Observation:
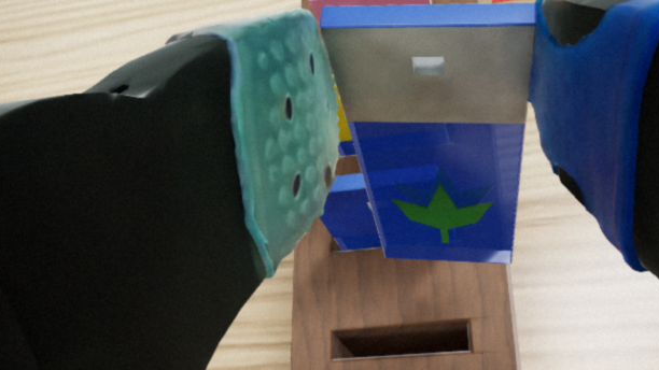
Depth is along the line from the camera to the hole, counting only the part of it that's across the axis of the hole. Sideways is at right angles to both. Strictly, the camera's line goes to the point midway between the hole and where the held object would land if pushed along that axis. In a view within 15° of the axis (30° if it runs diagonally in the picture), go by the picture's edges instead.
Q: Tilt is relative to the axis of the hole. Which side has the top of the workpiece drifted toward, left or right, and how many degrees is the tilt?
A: Right, 5°
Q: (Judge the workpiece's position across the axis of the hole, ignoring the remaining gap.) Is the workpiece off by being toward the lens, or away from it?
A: Away from the lens, 11 mm.
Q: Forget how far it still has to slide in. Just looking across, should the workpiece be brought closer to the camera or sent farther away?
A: closer
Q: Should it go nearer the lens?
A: Yes
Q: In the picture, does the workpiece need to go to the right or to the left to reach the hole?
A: It needs to go to the left.
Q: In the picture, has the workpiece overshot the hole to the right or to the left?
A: It has overshot to the right.
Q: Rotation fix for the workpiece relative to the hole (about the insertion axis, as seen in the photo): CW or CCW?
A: CCW
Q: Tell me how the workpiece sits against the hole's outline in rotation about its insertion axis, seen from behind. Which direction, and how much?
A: Clockwise, 6 degrees
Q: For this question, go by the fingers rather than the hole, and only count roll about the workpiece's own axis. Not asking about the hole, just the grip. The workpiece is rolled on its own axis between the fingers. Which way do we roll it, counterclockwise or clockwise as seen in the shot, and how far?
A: Counterclockwise, 7°
